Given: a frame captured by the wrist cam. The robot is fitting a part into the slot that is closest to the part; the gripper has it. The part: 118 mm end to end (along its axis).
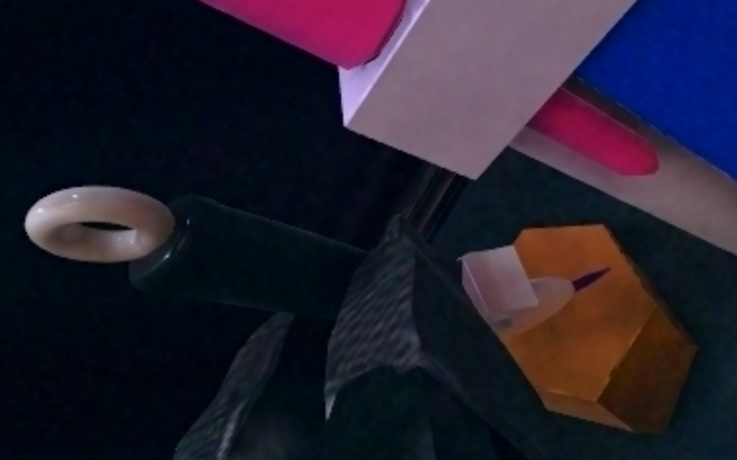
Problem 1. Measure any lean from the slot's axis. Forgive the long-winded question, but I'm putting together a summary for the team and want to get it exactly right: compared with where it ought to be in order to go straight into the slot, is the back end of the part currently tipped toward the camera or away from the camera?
Toward
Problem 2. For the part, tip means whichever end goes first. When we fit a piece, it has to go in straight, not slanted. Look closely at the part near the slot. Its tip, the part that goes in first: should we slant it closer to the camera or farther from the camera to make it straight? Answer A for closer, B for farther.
A
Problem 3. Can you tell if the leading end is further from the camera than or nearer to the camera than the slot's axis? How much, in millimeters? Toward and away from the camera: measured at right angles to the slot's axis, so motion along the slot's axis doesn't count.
nearer, 9.3 mm
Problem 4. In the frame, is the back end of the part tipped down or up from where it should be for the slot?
down
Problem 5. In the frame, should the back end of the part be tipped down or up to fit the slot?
up
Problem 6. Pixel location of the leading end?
[528, 327]
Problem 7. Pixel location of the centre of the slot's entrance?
[552, 298]
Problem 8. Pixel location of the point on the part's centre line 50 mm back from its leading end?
[434, 304]
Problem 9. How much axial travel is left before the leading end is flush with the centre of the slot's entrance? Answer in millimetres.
13.8 mm
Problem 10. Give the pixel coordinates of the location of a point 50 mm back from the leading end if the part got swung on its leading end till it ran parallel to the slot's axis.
[423, 240]
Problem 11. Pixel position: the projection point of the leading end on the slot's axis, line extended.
[531, 278]
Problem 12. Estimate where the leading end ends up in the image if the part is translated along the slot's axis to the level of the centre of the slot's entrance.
[551, 346]
